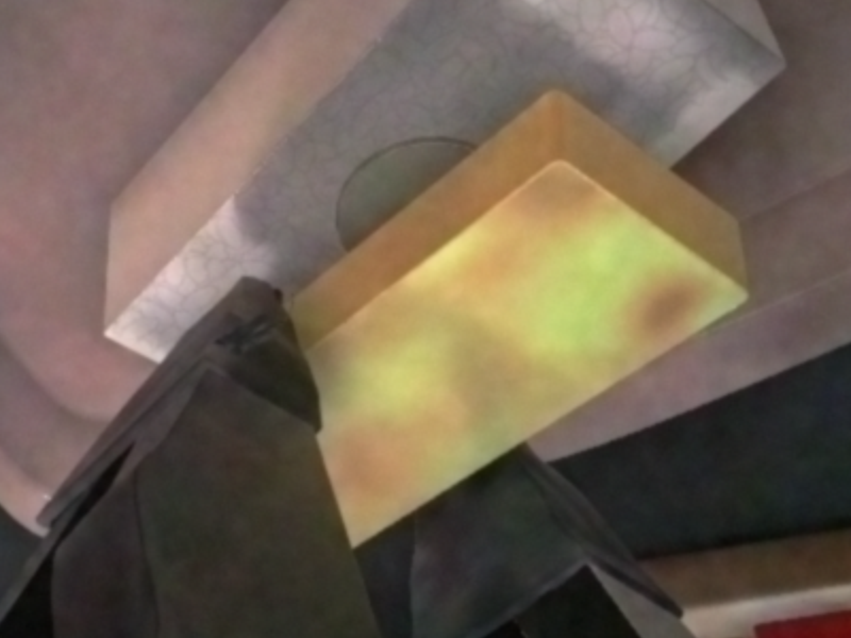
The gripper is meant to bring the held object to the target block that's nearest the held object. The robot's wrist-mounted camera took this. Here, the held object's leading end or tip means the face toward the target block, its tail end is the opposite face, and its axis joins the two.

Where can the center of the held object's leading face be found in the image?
[376, 358]

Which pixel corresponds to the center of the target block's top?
[425, 218]

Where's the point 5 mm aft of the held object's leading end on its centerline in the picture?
[374, 395]

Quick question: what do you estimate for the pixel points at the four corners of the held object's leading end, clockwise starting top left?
[84, 466], [555, 83], [743, 222], [250, 552]

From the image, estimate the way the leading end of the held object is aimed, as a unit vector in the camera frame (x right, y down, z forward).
[0.09, -0.76, 0.64]

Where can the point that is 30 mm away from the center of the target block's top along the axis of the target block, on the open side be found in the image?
[458, 425]

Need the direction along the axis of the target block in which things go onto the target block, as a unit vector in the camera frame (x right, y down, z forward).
[-0.03, -0.71, 0.70]

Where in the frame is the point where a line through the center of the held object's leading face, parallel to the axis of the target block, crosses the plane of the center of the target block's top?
[369, 289]

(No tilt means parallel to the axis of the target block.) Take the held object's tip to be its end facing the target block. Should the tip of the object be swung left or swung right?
It should be swung left.

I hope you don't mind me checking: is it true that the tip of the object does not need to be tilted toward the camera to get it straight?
Yes

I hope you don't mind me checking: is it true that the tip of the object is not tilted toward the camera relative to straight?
No

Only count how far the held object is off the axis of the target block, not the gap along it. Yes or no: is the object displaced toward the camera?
No

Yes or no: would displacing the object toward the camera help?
Yes
